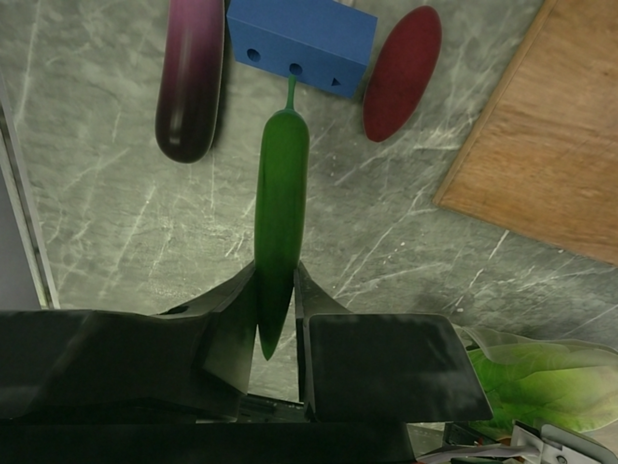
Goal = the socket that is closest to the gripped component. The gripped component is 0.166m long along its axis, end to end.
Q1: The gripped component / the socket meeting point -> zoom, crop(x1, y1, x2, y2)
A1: crop(240, 20, 340, 120)
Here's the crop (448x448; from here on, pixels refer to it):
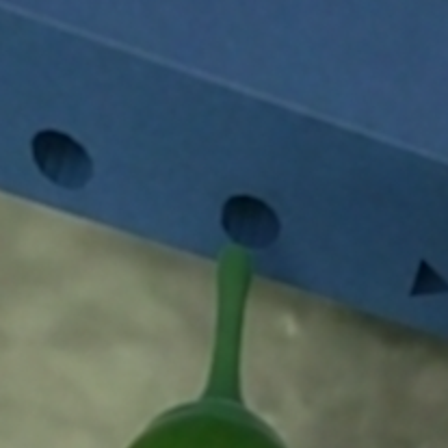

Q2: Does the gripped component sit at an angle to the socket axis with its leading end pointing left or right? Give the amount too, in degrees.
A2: left, 9°

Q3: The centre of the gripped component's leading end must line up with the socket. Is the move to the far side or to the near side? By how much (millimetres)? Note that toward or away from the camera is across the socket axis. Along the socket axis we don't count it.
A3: far side, 3.7 mm

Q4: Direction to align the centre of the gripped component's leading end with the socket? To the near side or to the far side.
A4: far side

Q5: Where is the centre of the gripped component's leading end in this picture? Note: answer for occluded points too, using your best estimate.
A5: [235, 256]

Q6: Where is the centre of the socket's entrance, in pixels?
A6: [250, 223]

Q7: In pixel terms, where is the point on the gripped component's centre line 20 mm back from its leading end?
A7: [224, 396]

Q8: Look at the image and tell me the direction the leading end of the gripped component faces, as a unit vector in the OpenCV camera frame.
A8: [0.07, -0.99, 0.10]

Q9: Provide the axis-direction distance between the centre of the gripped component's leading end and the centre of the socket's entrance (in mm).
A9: 8.6 mm

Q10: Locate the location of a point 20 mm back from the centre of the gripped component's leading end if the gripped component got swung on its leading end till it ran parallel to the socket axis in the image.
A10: [201, 389]

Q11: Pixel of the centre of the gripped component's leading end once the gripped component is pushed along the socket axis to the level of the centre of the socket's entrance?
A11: [250, 200]

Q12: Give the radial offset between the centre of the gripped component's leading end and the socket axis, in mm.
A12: 3.7 mm
